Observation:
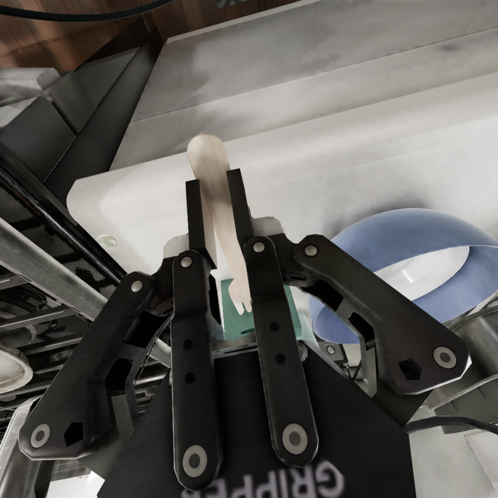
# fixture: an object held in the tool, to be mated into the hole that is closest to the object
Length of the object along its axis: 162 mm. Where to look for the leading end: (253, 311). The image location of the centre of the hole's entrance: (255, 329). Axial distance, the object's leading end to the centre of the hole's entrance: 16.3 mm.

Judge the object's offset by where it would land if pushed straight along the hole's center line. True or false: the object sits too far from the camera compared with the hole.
True

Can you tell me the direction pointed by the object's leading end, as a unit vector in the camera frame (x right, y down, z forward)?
[0.15, 0.64, 0.75]

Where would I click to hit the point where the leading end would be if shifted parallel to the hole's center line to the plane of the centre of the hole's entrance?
(255, 318)

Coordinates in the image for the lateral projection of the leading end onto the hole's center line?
(252, 322)
